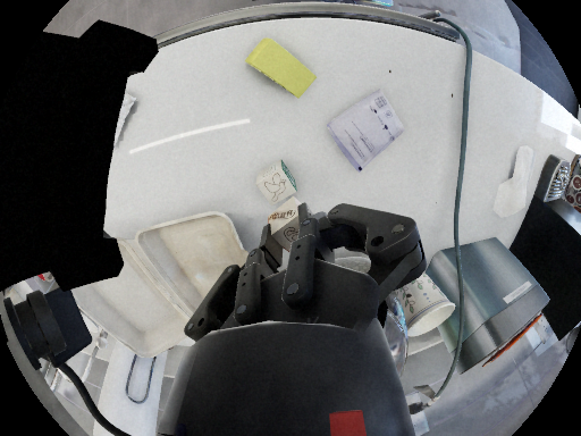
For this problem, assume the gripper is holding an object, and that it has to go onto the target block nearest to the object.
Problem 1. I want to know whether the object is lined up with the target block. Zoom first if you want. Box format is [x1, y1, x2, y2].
[230, 130, 360, 260]
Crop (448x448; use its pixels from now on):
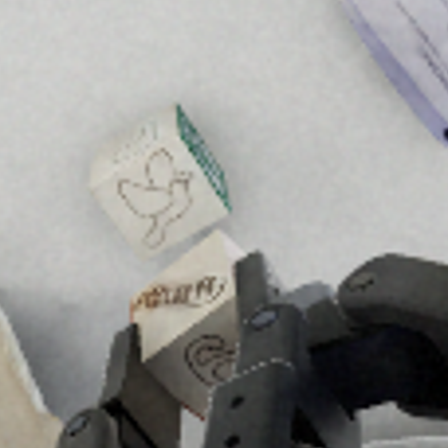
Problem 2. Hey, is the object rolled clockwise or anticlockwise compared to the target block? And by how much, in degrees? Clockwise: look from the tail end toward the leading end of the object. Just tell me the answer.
10° anticlockwise
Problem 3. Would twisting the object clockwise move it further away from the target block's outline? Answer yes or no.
No
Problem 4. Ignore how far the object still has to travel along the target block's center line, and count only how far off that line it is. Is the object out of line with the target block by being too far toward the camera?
No
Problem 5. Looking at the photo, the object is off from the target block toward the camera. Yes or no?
No
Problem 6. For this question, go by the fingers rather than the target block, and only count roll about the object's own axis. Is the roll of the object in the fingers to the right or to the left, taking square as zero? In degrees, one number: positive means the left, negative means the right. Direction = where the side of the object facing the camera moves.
8
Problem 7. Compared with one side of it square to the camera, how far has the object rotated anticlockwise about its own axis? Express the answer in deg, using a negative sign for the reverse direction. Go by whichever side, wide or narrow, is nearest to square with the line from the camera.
31
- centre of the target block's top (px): (160, 200)
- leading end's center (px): (208, 295)
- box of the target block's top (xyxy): [85, 132, 233, 264]
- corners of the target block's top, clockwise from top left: (85, 188), (180, 132), (233, 213), (142, 264)
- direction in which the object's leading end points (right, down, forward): [-0.12, -0.59, 0.80]
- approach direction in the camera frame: [-0.08, -0.55, 0.83]
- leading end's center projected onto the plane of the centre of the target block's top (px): (200, 243)
